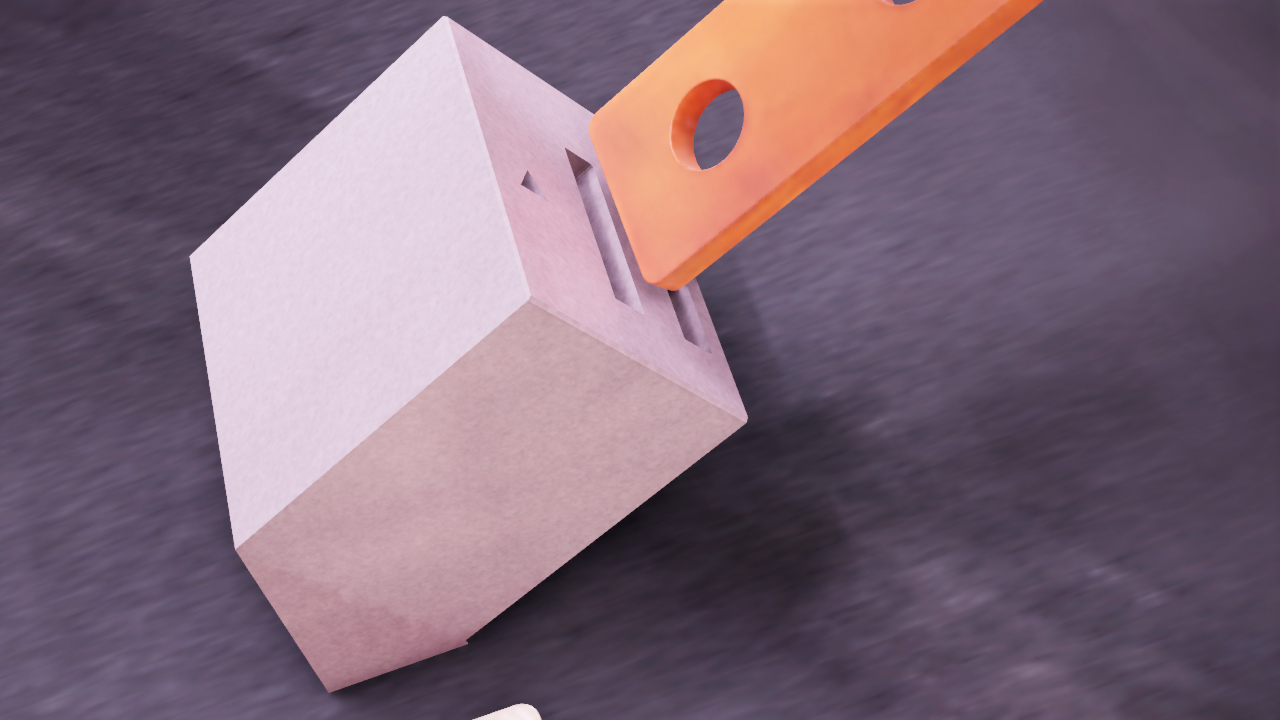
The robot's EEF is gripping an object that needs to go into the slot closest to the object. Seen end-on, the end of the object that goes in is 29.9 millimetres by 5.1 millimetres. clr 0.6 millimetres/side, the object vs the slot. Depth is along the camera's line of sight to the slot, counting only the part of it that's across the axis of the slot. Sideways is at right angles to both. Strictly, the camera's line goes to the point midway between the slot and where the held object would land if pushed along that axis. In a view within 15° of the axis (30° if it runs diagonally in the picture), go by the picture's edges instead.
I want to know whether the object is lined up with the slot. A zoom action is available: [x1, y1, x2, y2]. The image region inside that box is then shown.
[510, 0, 1000, 490]
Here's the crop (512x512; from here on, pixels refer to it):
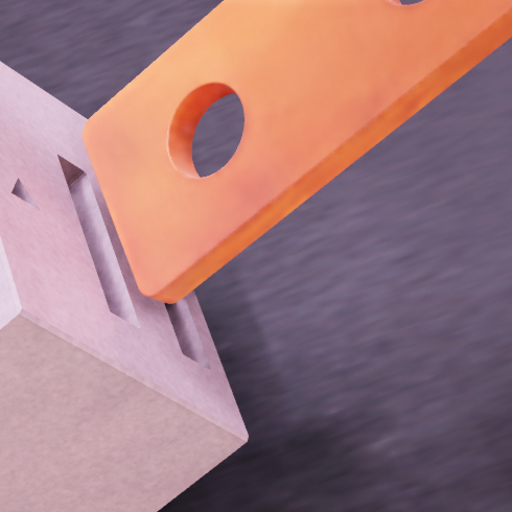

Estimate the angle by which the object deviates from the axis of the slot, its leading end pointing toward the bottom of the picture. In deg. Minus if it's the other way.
-1

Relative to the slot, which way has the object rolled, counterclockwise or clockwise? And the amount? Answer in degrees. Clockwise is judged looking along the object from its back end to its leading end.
counterclockwise, 10°

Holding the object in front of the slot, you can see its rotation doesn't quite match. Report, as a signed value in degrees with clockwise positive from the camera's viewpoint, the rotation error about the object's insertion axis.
-10 degrees

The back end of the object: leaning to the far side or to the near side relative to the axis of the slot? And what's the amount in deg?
near side, 6°

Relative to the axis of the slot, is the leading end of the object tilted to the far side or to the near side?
far side

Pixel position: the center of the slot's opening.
[98, 239]

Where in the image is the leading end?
[121, 219]

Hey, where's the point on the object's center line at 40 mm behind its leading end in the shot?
[341, 36]

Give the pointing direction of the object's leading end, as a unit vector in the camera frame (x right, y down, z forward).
[-0.69, 0.54, 0.48]

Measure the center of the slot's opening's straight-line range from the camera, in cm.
29.6 cm

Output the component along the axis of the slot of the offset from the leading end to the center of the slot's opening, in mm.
4.4 mm

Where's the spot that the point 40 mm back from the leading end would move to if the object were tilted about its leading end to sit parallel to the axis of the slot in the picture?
[346, 27]

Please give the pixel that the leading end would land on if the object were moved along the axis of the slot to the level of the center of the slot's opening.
[98, 239]

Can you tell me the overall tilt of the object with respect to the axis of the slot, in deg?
6°
